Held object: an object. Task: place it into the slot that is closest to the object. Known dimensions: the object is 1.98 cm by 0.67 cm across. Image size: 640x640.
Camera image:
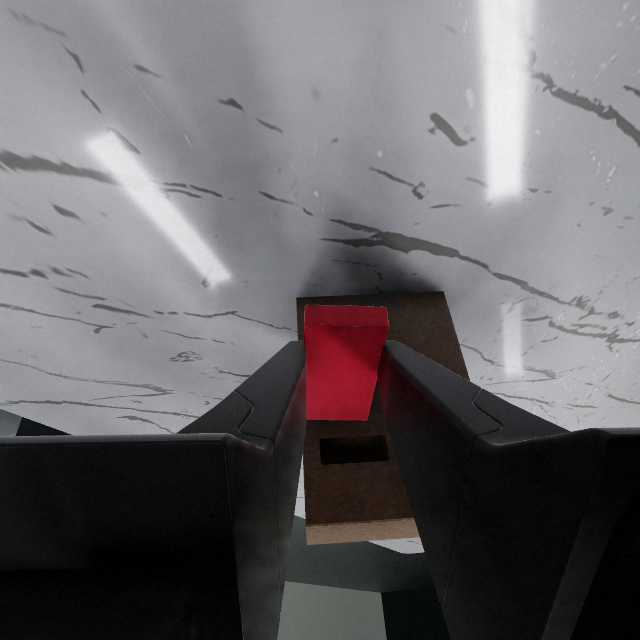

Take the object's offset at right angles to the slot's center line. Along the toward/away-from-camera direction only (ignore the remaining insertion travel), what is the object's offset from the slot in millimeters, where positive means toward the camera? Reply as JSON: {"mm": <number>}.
{"mm": -7}
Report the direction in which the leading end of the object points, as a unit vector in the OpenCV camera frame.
[-0.04, 0.67, 0.74]
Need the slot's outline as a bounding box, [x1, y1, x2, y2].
[319, 434, 389, 464]
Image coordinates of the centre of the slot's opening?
x=353, y=449
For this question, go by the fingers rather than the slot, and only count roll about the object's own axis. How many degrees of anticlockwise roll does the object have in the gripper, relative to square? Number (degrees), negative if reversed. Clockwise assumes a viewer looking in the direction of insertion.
-2
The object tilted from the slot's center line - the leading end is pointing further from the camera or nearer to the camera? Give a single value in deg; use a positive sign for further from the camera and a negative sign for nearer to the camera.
-6
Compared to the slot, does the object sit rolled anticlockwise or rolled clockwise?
clockwise
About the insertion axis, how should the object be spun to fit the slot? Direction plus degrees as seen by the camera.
CCW 4°
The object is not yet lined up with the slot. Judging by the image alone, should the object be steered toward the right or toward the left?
Toward the right
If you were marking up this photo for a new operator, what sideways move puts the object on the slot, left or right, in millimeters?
Right, 8 mm
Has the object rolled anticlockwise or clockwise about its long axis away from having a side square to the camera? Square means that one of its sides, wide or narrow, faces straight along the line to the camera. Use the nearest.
anticlockwise
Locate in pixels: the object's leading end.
x=334, y=411
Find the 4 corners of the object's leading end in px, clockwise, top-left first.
x=303, y=401, x=366, y=402, x=367, y=421, x=302, y=420
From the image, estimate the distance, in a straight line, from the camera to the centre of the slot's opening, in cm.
14.7 cm
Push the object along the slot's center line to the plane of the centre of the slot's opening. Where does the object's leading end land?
x=333, y=425
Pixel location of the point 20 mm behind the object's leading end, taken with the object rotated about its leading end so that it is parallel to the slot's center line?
x=337, y=380
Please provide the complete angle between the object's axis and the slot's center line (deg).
6
